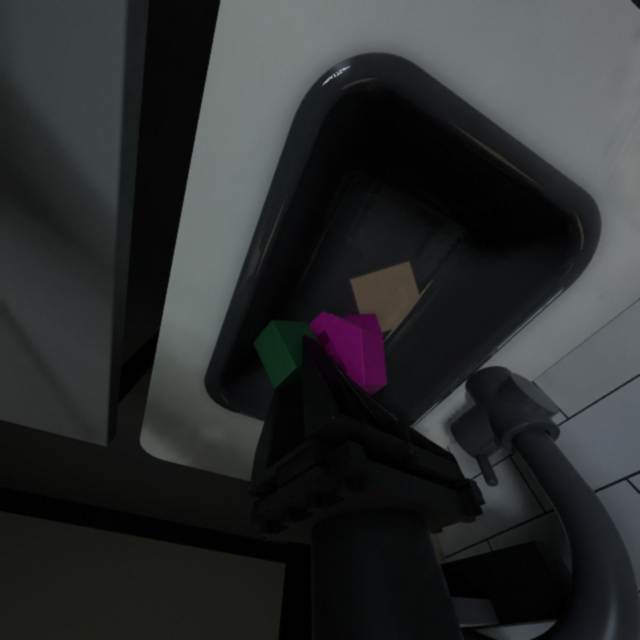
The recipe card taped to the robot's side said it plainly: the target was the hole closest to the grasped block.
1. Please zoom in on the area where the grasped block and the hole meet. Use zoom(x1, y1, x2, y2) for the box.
zoom(250, 280, 370, 400)
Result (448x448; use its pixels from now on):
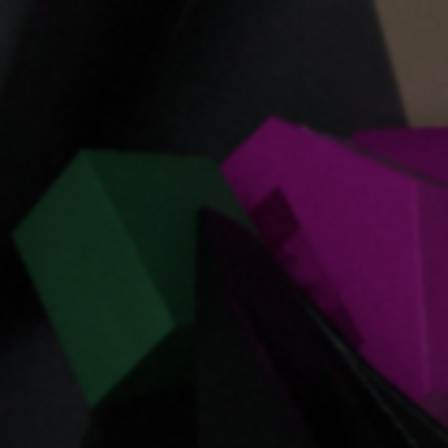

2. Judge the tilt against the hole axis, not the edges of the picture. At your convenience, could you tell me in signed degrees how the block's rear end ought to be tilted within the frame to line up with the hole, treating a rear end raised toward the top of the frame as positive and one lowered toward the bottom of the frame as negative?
+7°

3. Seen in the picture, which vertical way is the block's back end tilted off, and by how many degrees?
Down, 7°

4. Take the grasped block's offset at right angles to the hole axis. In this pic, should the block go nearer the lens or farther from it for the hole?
Nearer

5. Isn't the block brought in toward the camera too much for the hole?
No

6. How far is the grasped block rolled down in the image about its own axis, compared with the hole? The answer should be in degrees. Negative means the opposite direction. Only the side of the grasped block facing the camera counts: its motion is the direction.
0

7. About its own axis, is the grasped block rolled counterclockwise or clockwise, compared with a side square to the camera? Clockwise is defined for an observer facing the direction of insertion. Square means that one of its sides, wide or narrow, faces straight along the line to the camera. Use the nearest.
counterclockwise

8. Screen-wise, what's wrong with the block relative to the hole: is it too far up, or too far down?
It's too far up on the screen.

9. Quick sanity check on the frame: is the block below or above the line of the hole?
Above
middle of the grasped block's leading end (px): (218, 266)
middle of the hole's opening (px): (275, 297)
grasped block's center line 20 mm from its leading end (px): (150, 271)
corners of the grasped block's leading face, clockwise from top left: (213, 157), (303, 307), (223, 379), (144, 231)
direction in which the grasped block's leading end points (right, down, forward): [0.62, 0.05, 0.78]
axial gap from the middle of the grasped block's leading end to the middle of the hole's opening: 6.8 mm
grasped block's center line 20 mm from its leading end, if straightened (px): (150, 258)
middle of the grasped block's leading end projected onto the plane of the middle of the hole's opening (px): (238, 269)
